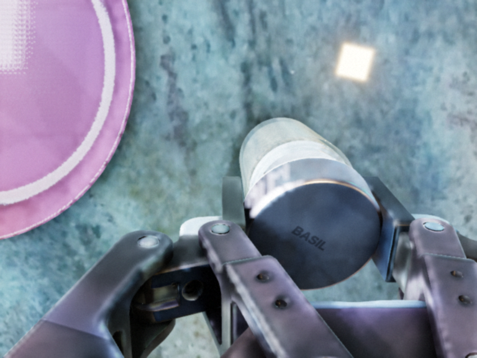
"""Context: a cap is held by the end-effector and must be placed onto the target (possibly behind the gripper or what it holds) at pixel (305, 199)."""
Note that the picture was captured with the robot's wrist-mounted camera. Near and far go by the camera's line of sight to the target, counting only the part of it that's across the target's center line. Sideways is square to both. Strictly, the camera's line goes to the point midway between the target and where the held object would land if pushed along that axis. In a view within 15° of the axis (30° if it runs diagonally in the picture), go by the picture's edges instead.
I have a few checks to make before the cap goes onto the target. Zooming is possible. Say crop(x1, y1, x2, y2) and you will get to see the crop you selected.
crop(200, 110, 420, 330)
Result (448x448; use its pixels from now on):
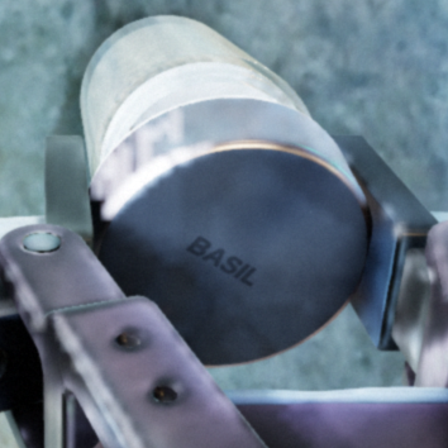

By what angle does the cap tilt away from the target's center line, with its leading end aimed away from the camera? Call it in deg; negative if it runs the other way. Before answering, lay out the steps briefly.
Leading end at [216, 212]
10 mm back along its center line: [229, 248]
If it were straight, that would be at [226, 232]
The difference has a component of 17.5 px further from the camera
At about 6.02 px/mm, that's 17.5 / 6.02 = 2.9 mm
Its back end leans asin(2.9 / 10) = 17° that way, so its leading end points nearer to the camera
=> -17
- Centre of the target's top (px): [215, 182]
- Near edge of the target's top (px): [162, 86]
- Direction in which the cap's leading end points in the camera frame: [-0.09, -0.51, 0.85]
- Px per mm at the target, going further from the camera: 5.3
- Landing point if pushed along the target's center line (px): [202, 186]
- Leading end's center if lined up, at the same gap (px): [229, 207]
